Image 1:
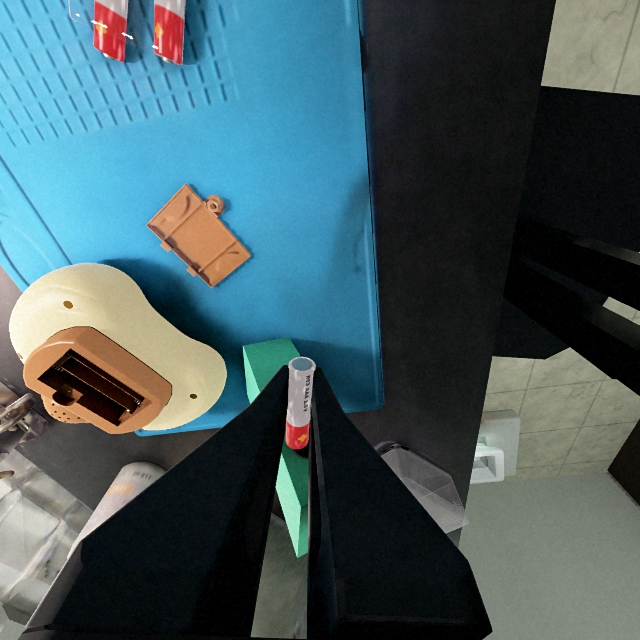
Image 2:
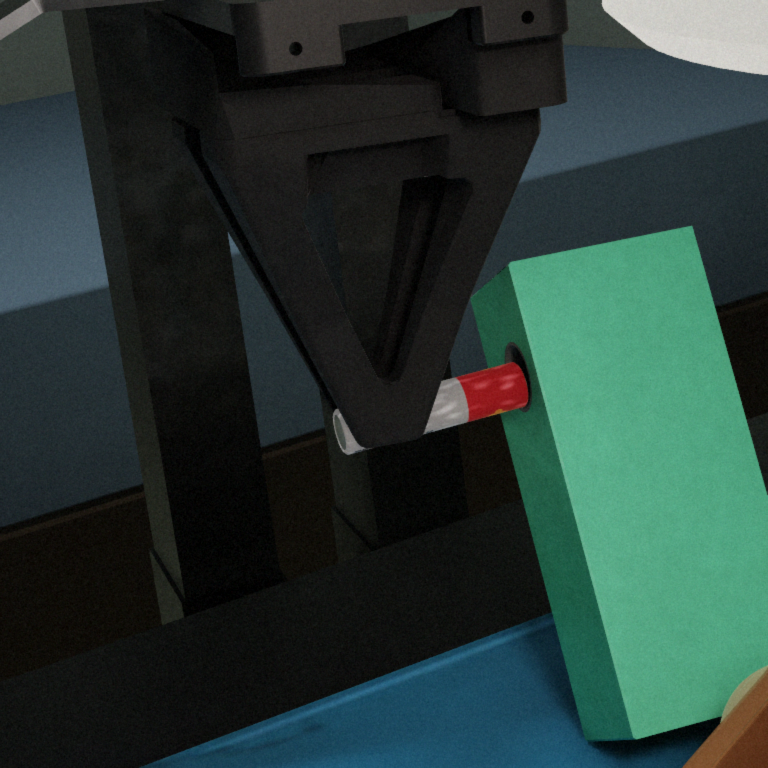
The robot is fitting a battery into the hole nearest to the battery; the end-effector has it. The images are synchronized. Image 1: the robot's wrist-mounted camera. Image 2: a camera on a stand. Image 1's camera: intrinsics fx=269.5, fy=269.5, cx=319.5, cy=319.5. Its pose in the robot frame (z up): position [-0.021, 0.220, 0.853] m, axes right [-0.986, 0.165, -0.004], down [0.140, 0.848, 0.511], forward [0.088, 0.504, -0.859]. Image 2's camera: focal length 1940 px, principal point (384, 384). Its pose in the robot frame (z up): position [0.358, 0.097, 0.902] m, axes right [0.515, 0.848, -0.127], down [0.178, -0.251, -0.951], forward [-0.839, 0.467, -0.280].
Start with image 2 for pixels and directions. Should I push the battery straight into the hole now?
Not yet. Swing the battery's back end 2.7° toward the top of the picture, pivoting on its leading end. Move the battery 5.2 mm to the far side. Then slide it straight in.
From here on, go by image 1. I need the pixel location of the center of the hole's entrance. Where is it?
(308, 442)
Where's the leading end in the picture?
(296, 441)
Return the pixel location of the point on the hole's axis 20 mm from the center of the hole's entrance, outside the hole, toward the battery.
(311, 412)
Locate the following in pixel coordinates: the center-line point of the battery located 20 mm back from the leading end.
(299, 409)
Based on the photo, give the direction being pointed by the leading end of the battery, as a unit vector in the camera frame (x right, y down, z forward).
[-0.09, 0.88, 0.46]
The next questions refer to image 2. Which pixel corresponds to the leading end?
(524, 382)
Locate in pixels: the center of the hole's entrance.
(518, 377)
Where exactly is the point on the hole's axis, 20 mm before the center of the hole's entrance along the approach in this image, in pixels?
(435, 395)
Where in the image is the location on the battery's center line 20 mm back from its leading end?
(441, 405)
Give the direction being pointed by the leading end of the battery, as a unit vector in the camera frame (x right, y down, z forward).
[0.94, -0.25, 0.23]
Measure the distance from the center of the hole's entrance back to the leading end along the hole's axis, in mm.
0.5
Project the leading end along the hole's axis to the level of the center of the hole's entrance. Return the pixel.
(526, 382)
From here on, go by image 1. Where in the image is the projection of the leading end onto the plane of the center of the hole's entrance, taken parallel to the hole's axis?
(296, 442)
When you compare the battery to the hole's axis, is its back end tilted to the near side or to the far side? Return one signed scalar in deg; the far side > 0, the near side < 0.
+3.1
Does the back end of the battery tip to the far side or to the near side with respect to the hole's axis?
Far side
